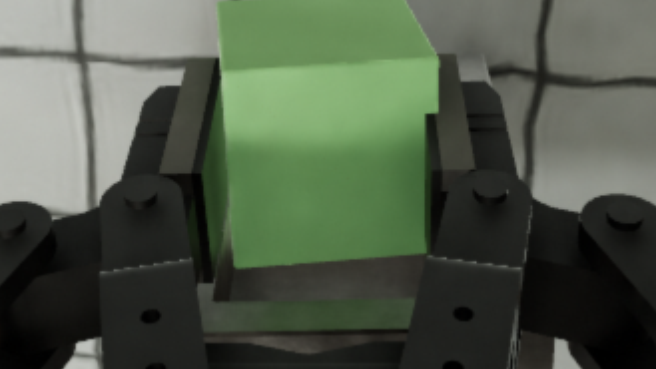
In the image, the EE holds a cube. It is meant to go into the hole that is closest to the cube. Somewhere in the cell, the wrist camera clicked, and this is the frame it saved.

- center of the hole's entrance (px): (324, 234)
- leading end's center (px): (324, 210)
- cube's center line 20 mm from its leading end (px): (321, 109)
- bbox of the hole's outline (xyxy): [211, 176, 434, 302]
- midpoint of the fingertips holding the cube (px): (322, 117)
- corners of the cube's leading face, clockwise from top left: (226, 172), (400, 159), (438, 253), (233, 270)
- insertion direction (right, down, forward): [0.04, 0.91, 0.41]
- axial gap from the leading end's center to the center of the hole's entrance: 7.8 mm
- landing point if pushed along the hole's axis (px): (326, 245)
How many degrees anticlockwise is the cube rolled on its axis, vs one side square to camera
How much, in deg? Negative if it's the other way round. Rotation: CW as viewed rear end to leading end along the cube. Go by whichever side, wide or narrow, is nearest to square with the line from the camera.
+5
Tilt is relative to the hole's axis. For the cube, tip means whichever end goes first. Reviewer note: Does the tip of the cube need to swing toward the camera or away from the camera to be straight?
The tip needs to swing 4° away from the camera.
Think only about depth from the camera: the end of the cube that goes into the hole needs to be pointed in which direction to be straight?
Away from the camera
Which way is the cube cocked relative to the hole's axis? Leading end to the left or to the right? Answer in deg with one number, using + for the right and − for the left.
-1
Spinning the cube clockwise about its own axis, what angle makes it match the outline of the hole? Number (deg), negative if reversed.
+7
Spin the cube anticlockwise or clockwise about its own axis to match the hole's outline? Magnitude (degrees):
clockwise, 7°
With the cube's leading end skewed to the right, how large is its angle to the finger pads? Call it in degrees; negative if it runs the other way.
0
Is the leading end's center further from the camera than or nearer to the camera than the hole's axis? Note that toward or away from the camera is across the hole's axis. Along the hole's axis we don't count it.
nearer
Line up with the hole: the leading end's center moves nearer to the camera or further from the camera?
further
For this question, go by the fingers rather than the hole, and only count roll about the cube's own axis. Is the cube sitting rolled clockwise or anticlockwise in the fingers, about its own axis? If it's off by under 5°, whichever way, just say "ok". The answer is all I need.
anticlockwise
